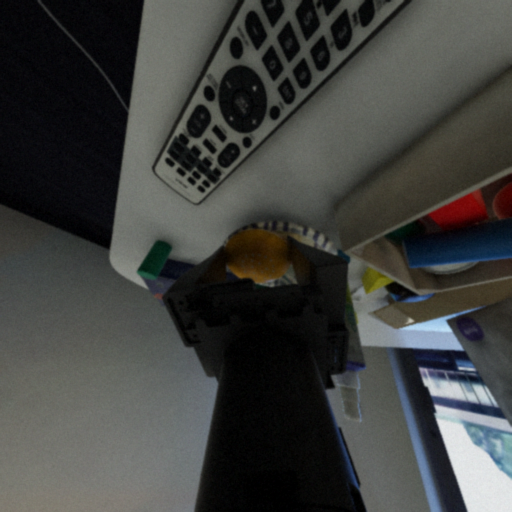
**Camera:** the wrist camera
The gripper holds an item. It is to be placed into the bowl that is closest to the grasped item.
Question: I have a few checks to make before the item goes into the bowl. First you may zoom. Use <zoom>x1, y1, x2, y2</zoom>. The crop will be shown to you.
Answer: <zoom>130, 60, 430, 360</zoom>
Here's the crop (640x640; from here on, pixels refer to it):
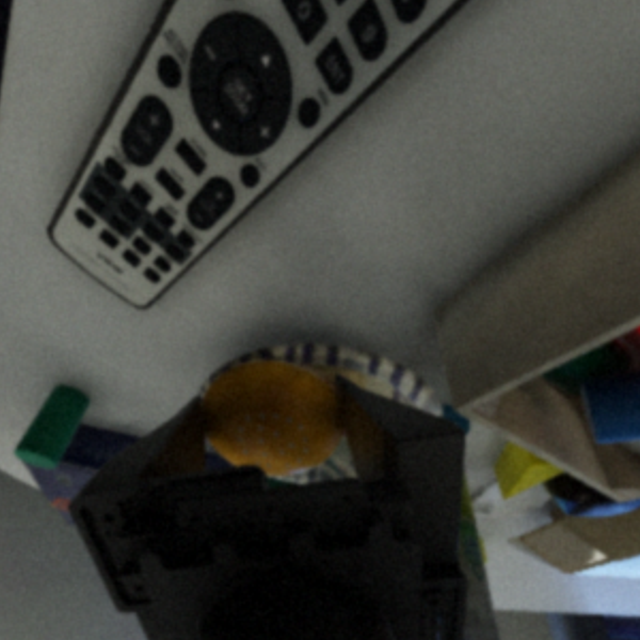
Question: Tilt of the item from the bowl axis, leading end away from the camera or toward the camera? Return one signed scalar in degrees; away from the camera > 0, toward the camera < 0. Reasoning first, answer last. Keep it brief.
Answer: If it were straight, the item would be seen about 56° from end-on
It's seen about 40° from end-on
Its rear end leans 56 - 40 = 16° toward the camera, so its leading end points away from the camera
Answer: +16
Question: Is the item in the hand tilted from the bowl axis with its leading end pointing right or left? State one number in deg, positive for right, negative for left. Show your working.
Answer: Leading end at (271, 416)
20 mm back along its center line: (268, 443)
If it were straight, that would be at (266, 449)
The difference has a component of 1.3 px right
At about 2.03 px/mm, that's 1.3 / 2.03 = 0.6 mm
Its rear end leans asin(0.6 / 20) = 2° that way, so its leading end points left
Answer: -2
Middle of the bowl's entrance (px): (310, 437)
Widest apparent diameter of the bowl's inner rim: 219 px
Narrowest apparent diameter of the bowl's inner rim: 116 px
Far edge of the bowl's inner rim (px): (302, 480)
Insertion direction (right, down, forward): [0.14, -0.82, 0.56]
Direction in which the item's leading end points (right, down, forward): [0.10, -0.64, 0.76]
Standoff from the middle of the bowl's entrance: 12.2 mm
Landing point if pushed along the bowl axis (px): (274, 398)
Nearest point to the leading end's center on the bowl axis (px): (309, 454)
